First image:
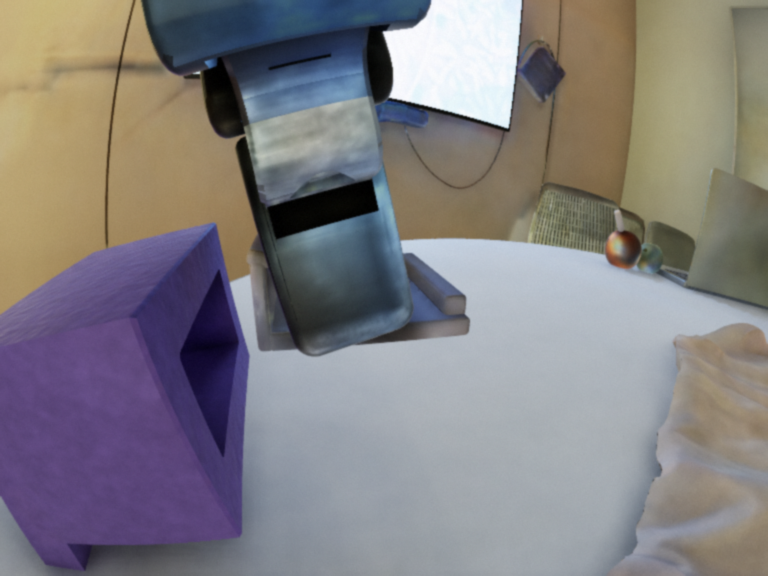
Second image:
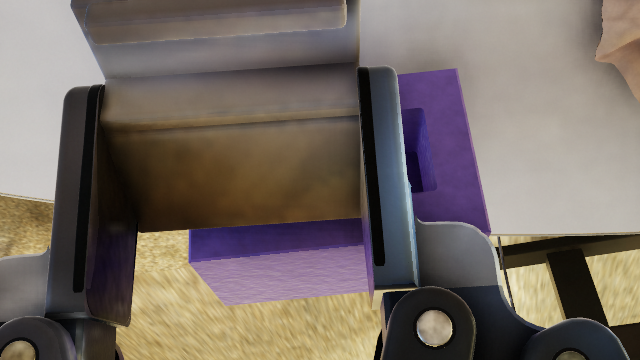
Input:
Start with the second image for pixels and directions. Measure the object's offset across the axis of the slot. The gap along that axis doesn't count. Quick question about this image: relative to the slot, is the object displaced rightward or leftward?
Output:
It's displaced leftward.

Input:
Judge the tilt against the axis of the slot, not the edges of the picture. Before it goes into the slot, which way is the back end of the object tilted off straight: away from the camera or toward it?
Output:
The back end is tilted 7.1° away from the camera.

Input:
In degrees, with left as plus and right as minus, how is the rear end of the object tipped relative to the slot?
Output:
-3.7°

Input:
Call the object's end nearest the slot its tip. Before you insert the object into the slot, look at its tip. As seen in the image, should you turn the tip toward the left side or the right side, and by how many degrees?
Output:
The right side, 3.7 degrees

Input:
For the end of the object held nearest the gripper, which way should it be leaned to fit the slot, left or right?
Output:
left

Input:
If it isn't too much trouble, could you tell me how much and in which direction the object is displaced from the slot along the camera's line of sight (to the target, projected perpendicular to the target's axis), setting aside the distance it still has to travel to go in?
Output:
6.6 mm toward the camera

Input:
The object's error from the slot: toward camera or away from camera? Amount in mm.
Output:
Toward camera, 6.6 mm.
